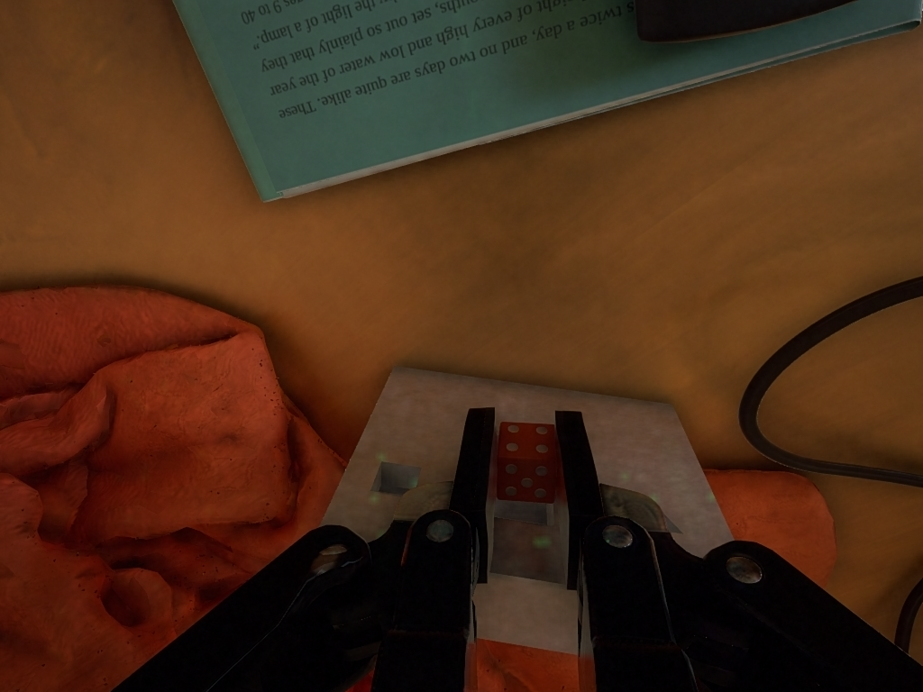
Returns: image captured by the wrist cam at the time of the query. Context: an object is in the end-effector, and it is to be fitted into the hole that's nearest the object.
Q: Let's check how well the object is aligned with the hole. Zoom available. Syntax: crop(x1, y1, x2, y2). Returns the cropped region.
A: crop(470, 400, 630, 560)
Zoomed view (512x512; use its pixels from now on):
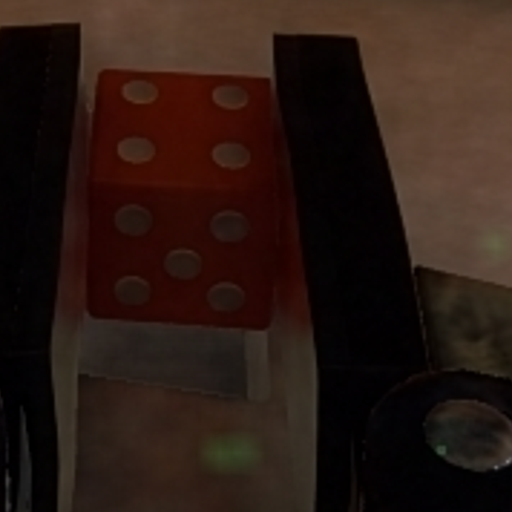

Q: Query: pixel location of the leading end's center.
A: [179, 263]

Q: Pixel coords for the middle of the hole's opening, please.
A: [169, 312]

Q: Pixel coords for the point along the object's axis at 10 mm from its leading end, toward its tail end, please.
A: [182, 170]

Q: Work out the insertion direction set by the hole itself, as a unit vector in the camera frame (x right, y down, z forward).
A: [-0.09, 0.88, 0.48]

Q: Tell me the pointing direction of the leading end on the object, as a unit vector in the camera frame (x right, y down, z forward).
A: [0.04, 0.88, 0.47]

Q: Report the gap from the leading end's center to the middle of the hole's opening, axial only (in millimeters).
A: 4.0 mm

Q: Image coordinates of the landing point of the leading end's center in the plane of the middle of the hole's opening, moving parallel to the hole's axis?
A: [172, 298]

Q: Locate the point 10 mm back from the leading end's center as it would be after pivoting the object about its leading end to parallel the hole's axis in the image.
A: [198, 171]

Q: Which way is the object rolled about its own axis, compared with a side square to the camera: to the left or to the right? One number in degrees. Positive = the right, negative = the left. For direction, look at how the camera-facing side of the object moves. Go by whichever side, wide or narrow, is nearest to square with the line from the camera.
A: 0

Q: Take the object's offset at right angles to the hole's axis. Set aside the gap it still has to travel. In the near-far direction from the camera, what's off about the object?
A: It's too far from the camera.

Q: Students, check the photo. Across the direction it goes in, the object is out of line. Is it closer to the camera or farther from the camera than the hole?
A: Farther

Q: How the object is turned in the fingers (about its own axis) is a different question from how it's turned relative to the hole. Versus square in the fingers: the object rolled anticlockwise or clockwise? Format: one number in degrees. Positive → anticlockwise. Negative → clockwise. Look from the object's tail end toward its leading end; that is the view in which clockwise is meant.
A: -2

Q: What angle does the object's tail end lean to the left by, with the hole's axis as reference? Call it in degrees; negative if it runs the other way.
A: 7
